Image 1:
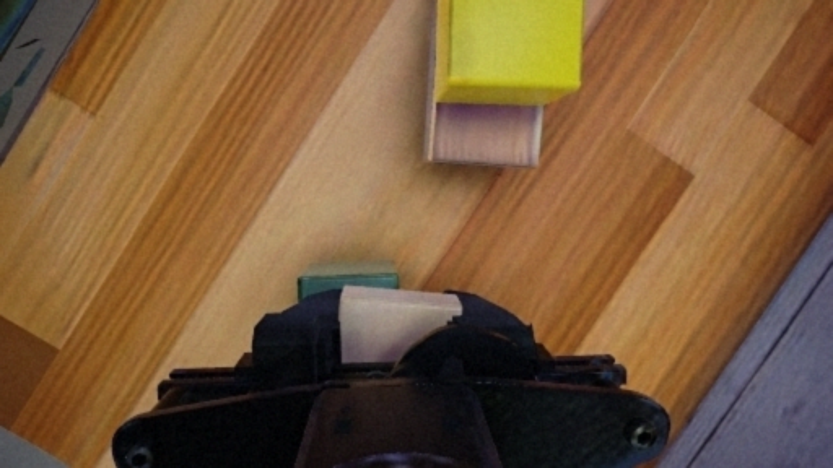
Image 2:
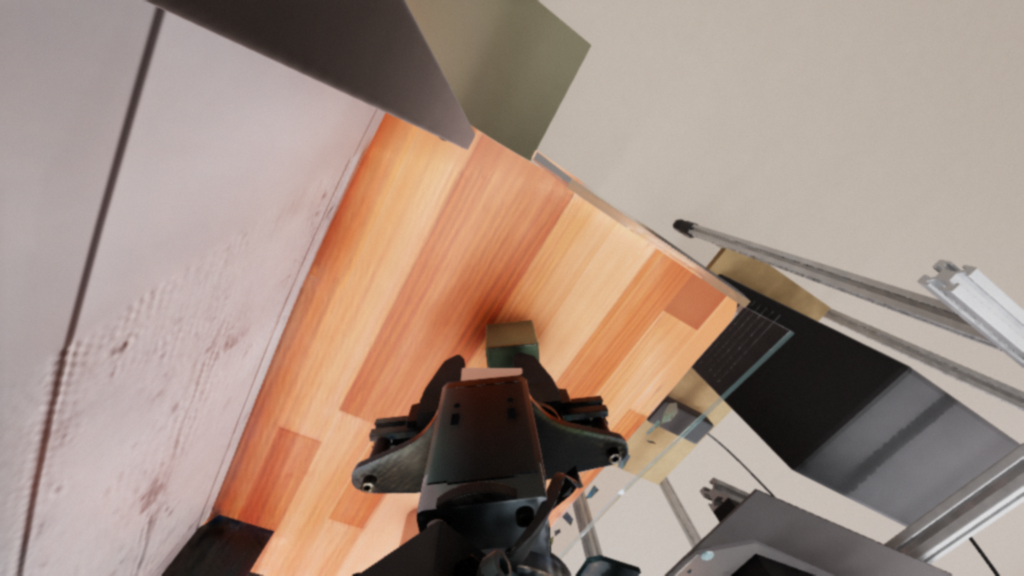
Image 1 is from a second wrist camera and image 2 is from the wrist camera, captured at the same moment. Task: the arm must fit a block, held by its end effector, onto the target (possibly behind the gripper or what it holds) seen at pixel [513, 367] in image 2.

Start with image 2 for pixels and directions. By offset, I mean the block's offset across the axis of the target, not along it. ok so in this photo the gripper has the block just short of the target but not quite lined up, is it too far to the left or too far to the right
too far to the left
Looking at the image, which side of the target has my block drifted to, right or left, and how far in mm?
Left, 13.1 mm
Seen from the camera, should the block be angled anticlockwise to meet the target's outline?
Yes
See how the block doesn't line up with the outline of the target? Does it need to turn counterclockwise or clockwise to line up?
counterclockwise
